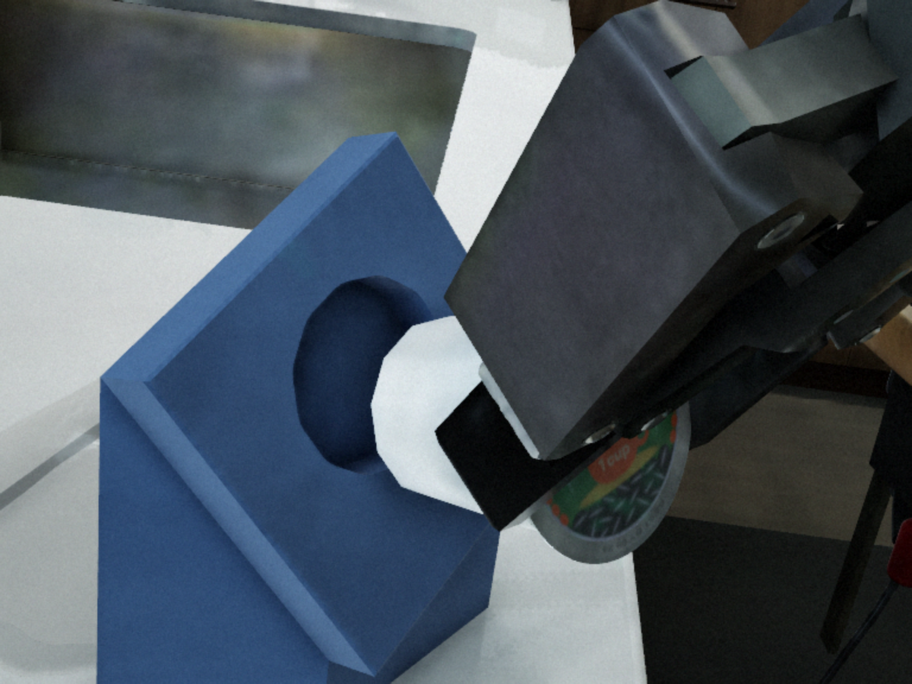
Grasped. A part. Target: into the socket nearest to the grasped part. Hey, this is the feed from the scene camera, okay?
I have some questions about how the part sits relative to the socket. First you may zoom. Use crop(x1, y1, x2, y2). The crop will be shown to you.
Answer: crop(180, 200, 600, 620)
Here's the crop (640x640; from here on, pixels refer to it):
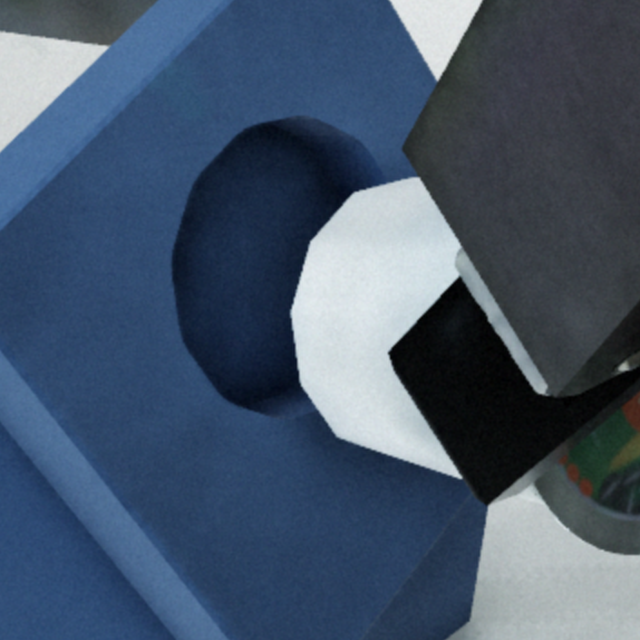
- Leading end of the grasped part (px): [392, 316]
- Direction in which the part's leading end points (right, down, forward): [-0.69, -0.03, 0.72]
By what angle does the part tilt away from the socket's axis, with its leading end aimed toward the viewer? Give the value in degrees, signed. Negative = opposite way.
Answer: 0
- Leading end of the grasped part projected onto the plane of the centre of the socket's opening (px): [379, 314]
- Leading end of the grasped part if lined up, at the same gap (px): [308, 268]
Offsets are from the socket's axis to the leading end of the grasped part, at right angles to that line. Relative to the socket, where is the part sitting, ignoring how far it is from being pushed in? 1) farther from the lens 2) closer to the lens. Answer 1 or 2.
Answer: 1
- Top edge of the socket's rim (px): [310, 116]
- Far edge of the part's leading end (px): [488, 324]
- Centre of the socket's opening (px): [295, 267]
